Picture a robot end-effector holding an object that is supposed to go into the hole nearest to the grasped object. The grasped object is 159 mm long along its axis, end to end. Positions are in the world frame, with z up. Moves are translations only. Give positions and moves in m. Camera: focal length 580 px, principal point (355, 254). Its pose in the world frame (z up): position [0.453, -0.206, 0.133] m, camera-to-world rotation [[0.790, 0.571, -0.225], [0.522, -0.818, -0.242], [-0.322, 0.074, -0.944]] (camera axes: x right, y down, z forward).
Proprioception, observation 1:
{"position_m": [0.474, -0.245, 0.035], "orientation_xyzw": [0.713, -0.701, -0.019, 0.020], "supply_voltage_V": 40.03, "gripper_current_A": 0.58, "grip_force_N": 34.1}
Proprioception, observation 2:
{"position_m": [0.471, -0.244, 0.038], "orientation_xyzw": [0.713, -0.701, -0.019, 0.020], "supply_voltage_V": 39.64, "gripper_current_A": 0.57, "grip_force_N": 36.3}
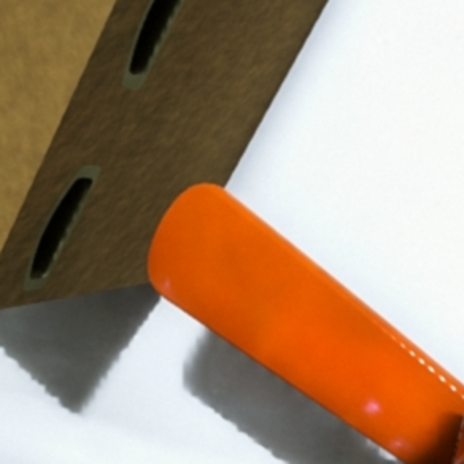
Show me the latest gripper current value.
0.57 A
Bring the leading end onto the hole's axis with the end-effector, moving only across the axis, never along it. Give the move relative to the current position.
[0.000, -0.015, 0.000]
